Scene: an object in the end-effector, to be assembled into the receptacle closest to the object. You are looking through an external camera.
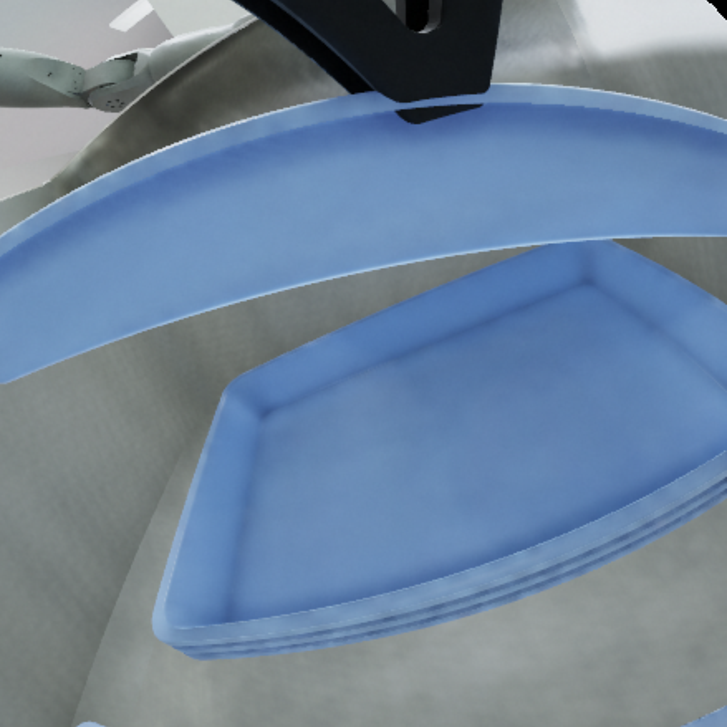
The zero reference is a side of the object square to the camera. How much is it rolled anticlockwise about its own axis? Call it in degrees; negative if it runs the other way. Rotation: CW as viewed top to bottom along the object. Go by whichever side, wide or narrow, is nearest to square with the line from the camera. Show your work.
Across its bottom, its midline runs from [108, 317] to [637, 214]
Square to the camera, that would run from [132, 305] to [665, 218]
So it's rolled about 10° anticlockwise
=> 10
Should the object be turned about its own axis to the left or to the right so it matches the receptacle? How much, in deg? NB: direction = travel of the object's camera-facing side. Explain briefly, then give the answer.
Across its bottom, its midline runs from [108, 317] to [637, 214]
Matched to the receptacle, that would run from [117, 312] to [647, 215]
So it's rolled about 4° to the right
=> 4 degrees left
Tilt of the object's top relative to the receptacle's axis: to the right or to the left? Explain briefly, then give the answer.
Bottom at [393, 237]
30 mm back along its center line: [377, 165]
If it were straight, that would be at [361, 170]
The difference has a component of 16.7 px to the right
At about 2.55 px/mm, that's 16.7 / 2.55 = 6.5 mm
Its top leans asin(6.5 / 30) = 13° that way, so its bottom points to the left
=> Right
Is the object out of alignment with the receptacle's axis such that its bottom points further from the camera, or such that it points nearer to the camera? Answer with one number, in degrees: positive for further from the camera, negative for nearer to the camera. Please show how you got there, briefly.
If it were straight, the object would be seen about 76° from end-on
It's seen about 86° from end-on
Its top leans 86 - 76 = 10° further from the camera, so its bottom points nearer to the camera
=> -10
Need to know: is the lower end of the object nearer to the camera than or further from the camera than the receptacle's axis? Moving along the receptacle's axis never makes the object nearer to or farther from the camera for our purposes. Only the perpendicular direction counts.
Further
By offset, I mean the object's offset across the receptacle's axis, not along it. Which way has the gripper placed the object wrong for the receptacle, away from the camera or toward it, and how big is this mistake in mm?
Away from the camera, 8.5 mm.
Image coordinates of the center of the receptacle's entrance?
[447, 375]
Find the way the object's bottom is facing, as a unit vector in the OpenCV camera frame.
[0.25, 0.86, 0.44]
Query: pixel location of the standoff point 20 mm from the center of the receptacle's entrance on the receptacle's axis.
[434, 339]
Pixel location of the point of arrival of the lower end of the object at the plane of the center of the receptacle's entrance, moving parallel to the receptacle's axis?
[445, 365]
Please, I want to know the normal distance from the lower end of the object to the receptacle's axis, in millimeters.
8.5
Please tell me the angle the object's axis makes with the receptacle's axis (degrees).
16
